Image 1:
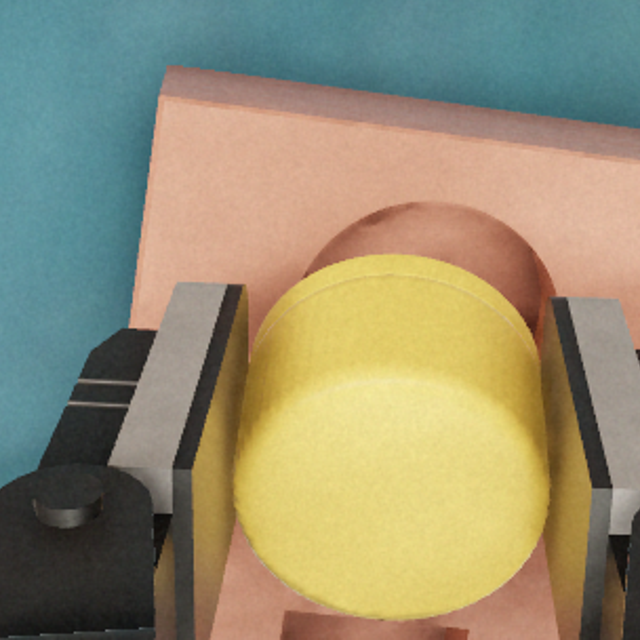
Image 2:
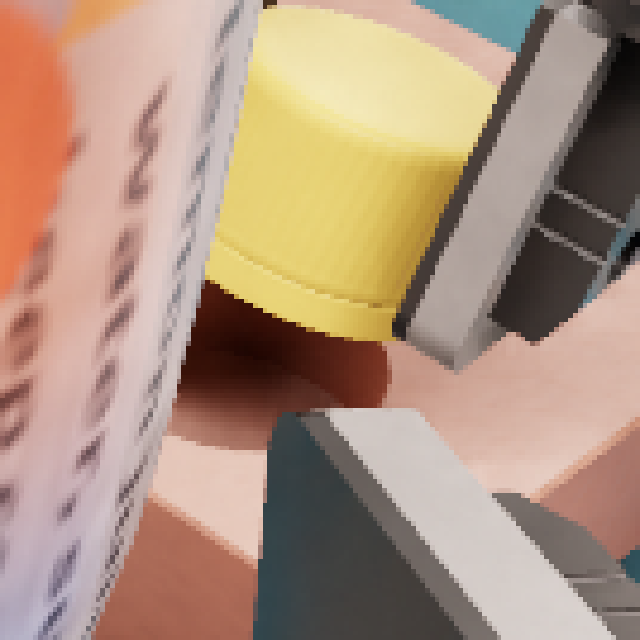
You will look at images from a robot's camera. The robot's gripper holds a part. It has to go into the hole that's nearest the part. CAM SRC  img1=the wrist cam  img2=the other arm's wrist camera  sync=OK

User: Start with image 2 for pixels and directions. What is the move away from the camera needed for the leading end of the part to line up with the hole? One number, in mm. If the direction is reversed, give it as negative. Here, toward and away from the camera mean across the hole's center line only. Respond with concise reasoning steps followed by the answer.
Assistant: Image 2: leading end at (301, 253), hole at (234, 352)
Image 1: leading end at (394, 380), hole at (425, 334)
Let g be the gap along the axis, d the offset away from image 2's camera, and s the offset to the right in image 2
s ≈ 4.6 mm
In image 2 it looks 10.8 mm out along the axis: 0.79 g + 0.61 d - 0.01 s = 10.8
In image 1 it looks 3.3 mm out along the axis: 0.35 g + 0.94 d + 0.06 s = 3.3
Solving: g = 15.8 mm, d = -2.7 mm
So: 2.7
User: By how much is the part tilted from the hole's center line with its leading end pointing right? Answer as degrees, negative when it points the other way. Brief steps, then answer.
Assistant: Leading end at (301, 253)
20 mm back along its center line: (383, 79)
If it were straight, that would be at (336, 84)
The difference has a component of 45.4 px right
At about 10.87 px/mm, that's 45.4 / 10.87 = 4.2 mm
Its tail end leans asin(4.2 / 20) = 12° that way, so its leading end points left
So: -12
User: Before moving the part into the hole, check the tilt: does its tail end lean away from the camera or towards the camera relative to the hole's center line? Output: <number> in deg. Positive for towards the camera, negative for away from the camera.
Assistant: -10
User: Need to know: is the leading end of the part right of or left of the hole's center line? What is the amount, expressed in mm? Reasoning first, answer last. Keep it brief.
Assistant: Leading end at (301, 253), hole at (234, 352)
Gap along the axis ≈ 15.6 mm
Pushed straight in, it lands at (276, 375)
Its miss has a component of 45.7 px right
Scale that way ≈ 9.94 px/mm
Offset = 45.7 / 9.94 = 4.6 mm
So: Right, 4.6 mm
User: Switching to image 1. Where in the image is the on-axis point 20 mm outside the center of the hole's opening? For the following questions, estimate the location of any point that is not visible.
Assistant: (449, 398)
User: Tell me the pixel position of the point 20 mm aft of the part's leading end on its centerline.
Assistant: (389, 505)
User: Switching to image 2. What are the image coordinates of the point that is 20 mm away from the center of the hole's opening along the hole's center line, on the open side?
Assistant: (264, 195)
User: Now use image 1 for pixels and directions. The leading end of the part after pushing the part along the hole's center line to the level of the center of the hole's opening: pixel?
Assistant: (380, 332)
